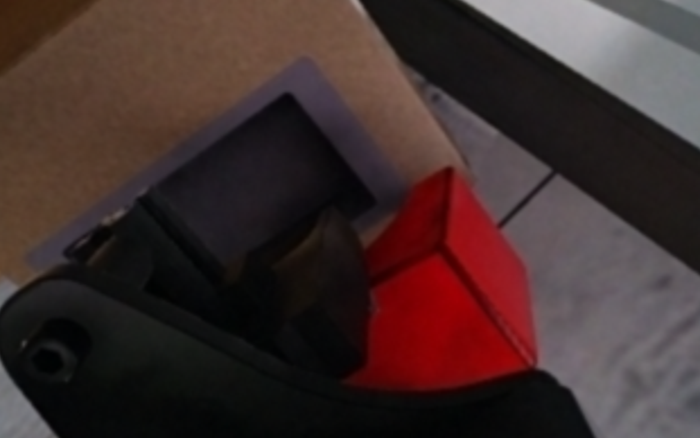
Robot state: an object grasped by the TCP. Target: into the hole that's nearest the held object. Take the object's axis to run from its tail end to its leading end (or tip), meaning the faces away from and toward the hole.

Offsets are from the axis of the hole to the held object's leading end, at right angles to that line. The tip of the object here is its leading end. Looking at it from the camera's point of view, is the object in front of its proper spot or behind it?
behind
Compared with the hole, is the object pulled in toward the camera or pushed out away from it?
Pushed out
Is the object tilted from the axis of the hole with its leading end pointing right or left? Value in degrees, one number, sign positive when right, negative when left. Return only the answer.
13
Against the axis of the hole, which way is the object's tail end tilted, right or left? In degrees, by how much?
left, 13 degrees
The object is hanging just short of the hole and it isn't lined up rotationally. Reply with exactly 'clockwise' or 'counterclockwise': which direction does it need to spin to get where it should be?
clockwise
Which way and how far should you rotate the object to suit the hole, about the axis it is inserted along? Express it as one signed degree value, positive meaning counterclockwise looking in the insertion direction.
-2°
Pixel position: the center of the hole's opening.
[220, 227]
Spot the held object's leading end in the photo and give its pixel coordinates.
[372, 281]
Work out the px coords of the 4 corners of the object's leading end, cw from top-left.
[230, 292], [451, 162], [528, 269], [308, 378]
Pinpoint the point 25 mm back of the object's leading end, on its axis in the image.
[352, 361]
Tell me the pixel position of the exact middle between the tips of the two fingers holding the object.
[345, 317]
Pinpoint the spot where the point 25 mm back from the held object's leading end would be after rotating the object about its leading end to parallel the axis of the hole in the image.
[384, 361]
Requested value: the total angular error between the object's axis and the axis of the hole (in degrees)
13 degrees
